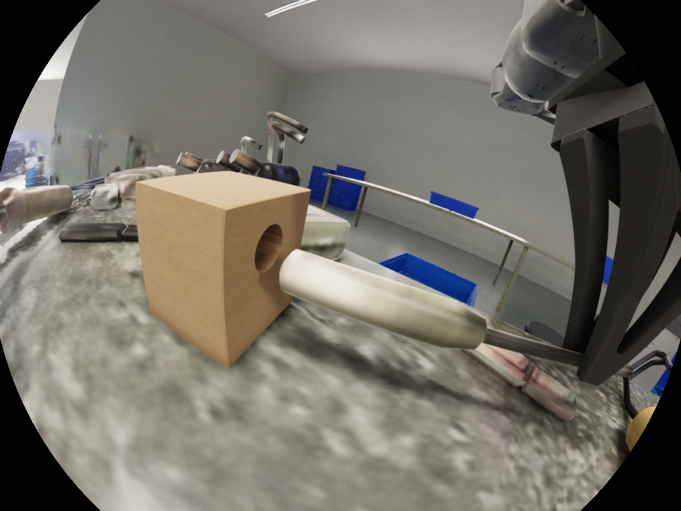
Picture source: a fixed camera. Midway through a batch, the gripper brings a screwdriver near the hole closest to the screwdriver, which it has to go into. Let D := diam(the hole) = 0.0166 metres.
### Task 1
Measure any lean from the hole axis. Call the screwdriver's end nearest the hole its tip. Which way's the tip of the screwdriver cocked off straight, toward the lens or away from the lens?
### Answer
Away

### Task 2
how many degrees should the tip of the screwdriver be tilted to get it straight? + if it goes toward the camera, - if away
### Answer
+3.6°

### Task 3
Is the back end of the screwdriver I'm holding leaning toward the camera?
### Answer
Yes.

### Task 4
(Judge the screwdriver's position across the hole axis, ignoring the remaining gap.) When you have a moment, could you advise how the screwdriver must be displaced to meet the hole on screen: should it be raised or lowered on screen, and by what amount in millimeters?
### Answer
Raised, 4.0 mm

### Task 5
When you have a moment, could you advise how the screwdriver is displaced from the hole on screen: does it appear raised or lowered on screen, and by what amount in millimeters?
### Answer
Lowered, 4.0 mm
